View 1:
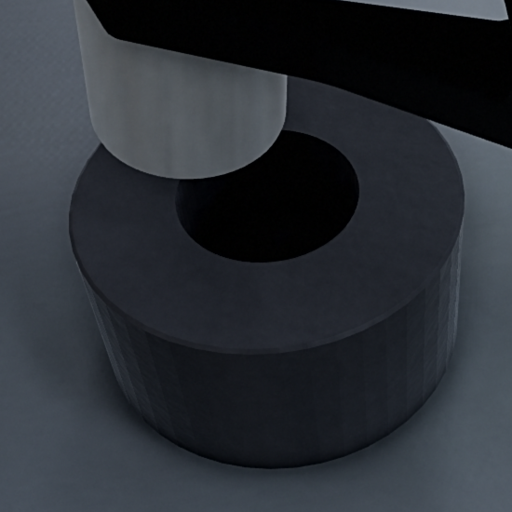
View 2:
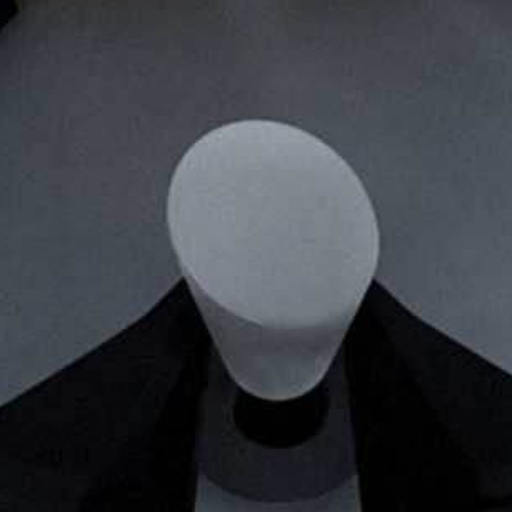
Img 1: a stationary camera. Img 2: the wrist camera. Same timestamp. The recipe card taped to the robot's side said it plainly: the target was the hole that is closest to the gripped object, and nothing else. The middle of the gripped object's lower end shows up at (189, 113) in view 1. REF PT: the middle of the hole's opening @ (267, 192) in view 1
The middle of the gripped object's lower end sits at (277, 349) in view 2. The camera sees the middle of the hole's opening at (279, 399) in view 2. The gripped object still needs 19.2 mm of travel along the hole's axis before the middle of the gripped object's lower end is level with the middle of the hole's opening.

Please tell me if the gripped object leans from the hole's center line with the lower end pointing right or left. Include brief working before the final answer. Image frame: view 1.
Lower end at (189, 113)
10 mm back along its center line: (187, 70)
If it were straight, that would be at (181, 70)
The difference has a component of 6.0 px right
At about 5.91 px/mm, that's 6.0 / 5.91 = 1.0 mm
Its rear end leans asin(1.0 / 10) = 6° that way, so its lower end points left
So: Left

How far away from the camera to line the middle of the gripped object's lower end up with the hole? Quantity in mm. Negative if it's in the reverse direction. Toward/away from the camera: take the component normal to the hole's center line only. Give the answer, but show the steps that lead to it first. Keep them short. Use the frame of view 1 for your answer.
View 1: lower end at (189, 113), hole at (267, 192)
View 2: lower end at (277, 349), hole at (279, 399)
Let g be the gap along the axis, d the offset away from view 1's camera, and s the offset to the right in view 1
s ≈ -11.7 mm
In view 1 it looks 15.6 mm out along the axis: 0.7 g + 0.71 d + 0.03 s = 15.6
In view 2 it looks -0.3 mm across the axis (right is positive): 0.95 d + 0.3 s = -0.3
Solving: g = 19.4 mm, d = 3.4 mm
So: -3.4

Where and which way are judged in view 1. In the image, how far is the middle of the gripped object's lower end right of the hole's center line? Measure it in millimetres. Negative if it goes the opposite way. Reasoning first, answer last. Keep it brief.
Lower end at (189, 113), hole at (267, 192)
Gap along the axis ≈ 19.2 mm
Pushed straight in, it lands at (204, 189)
Its miss has a component of 61.9 px left
Scale that way ≈ 5.28 px/mm
Offset = 61.9 / 5.28 = 11.7 mm
So: -11.7

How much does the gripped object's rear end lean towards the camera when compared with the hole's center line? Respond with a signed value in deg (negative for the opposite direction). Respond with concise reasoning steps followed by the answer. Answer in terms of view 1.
If it were straight, the gripped object would be seen about 49° from end-on
It's seen about 48° from end-on
Its rear end leans 49 - 48 = 1° towards the camera, so its lower end points away from the camera
So: 1
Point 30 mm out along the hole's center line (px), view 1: (251, 69)
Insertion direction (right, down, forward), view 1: [0.01, 0.64, 0.77]
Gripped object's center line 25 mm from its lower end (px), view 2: (277, 327)
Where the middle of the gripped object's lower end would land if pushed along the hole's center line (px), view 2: (277, 367)

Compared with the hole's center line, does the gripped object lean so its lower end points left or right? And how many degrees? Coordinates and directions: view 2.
0°
